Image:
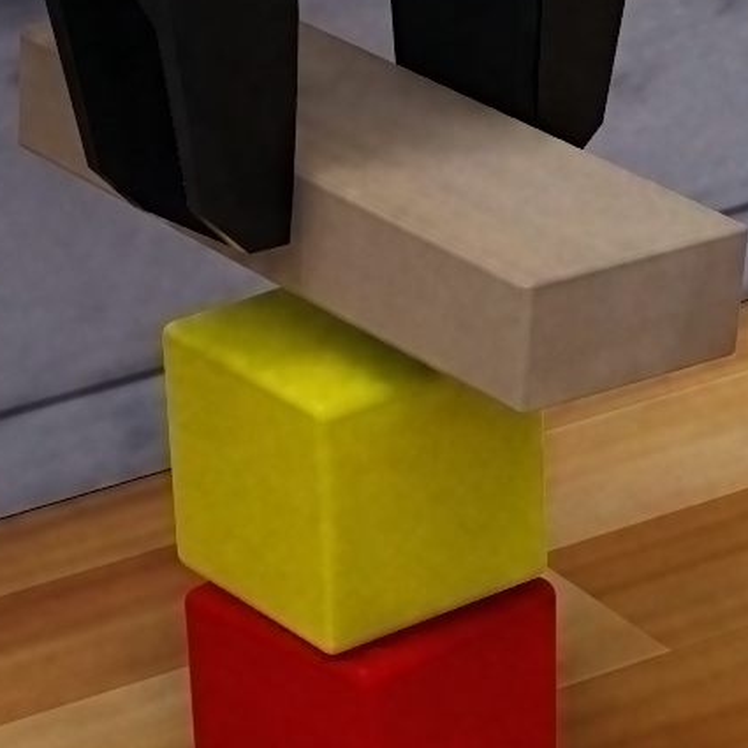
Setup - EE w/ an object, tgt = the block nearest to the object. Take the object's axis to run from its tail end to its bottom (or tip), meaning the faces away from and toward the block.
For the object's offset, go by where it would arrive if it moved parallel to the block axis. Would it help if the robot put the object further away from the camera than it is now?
No
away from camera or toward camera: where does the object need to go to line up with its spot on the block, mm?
toward camera, 9 mm
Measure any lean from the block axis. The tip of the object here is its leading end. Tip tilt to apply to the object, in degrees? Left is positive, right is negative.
-4.4°
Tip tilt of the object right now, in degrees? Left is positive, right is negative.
+4.4°
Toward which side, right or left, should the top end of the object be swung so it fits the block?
left
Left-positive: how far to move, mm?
1 mm
